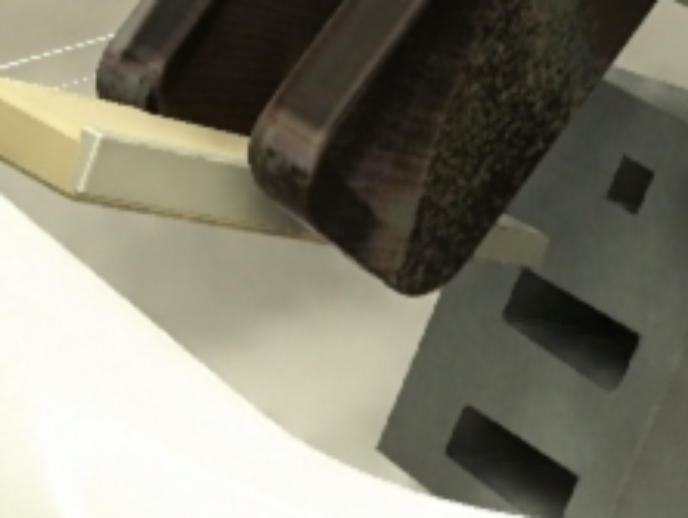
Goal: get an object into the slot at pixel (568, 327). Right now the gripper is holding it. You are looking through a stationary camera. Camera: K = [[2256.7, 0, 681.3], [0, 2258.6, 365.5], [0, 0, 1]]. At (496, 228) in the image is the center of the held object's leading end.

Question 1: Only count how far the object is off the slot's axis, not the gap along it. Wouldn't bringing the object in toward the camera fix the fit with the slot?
Yes

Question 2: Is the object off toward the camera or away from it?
away

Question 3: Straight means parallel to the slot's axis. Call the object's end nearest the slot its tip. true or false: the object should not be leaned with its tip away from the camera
true

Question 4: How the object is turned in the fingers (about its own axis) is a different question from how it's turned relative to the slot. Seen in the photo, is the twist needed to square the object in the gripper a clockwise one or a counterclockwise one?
It's a clockwise twist.

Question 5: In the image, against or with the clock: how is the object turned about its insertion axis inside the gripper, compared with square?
against the clock

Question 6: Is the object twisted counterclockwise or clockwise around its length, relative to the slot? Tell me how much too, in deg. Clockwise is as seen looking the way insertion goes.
Counterclockwise, 3.3°

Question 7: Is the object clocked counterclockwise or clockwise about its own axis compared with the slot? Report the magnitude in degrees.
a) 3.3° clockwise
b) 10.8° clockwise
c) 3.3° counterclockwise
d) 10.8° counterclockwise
c

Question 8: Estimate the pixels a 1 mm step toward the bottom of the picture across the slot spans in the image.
11.0

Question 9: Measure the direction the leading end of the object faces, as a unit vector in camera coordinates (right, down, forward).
[0.52, 0.07, 0.85]

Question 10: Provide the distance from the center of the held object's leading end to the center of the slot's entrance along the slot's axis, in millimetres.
7.8 mm

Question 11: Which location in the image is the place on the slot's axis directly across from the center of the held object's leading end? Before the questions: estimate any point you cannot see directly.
(509, 317)

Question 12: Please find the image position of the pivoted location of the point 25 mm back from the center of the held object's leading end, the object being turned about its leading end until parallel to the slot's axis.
(281, 182)

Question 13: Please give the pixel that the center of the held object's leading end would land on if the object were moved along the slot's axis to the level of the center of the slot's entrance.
(555, 241)
